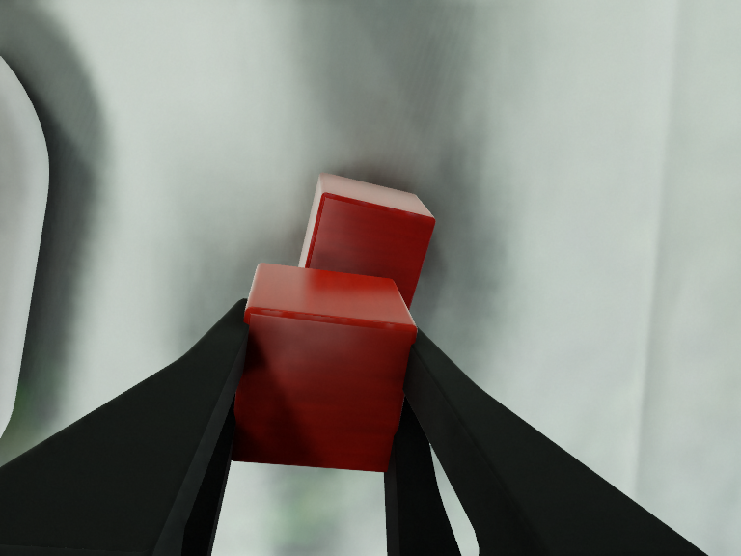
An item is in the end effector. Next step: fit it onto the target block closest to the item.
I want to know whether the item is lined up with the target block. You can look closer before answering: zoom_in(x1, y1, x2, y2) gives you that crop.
zoom_in(100, 80, 550, 530)
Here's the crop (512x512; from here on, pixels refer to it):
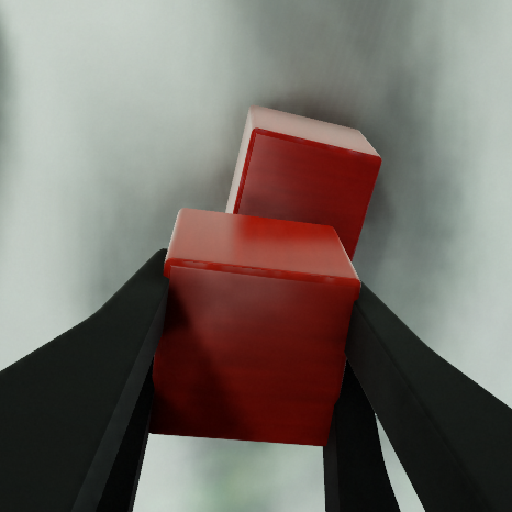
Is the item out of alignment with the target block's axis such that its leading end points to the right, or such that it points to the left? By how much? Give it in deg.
Left, 1 degree
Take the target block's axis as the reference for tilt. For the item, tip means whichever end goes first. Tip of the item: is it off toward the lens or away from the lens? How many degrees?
Away from the lens, 3°
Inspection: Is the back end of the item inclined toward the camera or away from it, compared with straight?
The back end is inclined 3° toward the camera.
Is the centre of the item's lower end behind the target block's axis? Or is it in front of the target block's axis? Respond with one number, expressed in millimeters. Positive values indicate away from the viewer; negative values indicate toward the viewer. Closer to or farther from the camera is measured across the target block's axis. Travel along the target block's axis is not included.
8.3
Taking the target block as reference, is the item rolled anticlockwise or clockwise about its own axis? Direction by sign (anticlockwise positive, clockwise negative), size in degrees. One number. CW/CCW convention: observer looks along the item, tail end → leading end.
5
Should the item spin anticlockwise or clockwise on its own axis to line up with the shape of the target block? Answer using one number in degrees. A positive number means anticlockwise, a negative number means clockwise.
-5
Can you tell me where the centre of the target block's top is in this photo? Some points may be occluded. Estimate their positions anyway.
(302, 207)
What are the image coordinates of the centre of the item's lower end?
(248, 287)
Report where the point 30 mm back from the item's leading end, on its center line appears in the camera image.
(252, 357)
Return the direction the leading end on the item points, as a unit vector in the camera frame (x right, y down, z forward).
[-0.11, -0.29, 0.95]
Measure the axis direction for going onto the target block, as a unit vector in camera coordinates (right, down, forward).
[-0.10, -0.34, 0.93]
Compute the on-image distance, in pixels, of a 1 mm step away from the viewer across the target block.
4.1
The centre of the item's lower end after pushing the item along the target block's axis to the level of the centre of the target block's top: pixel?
(246, 250)
